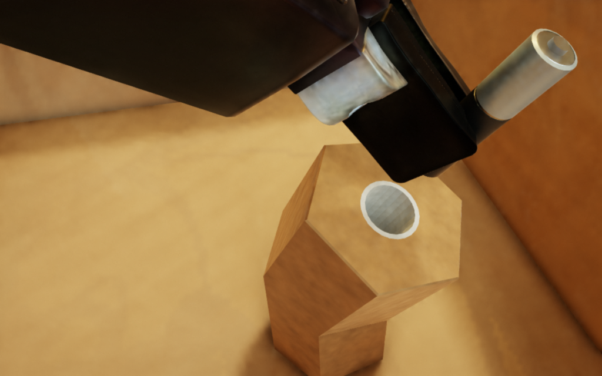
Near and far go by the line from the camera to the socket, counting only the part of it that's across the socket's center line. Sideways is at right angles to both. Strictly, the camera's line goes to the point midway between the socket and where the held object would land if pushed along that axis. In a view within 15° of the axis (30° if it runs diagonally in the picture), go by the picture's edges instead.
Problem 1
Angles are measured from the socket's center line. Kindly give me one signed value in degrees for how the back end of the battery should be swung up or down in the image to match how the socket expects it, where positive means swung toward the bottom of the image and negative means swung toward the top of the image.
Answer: -3°

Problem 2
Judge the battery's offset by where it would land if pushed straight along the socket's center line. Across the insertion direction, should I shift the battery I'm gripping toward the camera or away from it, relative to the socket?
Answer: I should shift it toward the camera.

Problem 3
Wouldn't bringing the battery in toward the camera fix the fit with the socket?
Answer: Yes

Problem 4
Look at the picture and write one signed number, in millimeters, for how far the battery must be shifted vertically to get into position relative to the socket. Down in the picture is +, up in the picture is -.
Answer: +2.3 mm

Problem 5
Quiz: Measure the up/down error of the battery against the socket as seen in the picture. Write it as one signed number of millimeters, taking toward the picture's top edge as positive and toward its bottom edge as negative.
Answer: +2.3 mm

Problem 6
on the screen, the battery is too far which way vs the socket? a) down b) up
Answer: b
